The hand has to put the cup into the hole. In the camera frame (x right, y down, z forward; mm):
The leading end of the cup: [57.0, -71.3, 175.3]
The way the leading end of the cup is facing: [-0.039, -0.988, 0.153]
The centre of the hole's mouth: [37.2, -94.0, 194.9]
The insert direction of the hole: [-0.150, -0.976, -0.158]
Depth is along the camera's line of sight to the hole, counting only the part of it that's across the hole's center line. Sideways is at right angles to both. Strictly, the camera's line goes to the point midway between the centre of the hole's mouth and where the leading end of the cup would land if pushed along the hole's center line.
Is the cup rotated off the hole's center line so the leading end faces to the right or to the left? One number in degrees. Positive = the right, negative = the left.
1
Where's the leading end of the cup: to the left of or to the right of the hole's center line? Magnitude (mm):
22 mm right
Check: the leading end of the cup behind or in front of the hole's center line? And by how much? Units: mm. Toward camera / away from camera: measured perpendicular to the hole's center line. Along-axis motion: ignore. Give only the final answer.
18 mm in front
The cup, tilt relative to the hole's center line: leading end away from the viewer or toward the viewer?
away
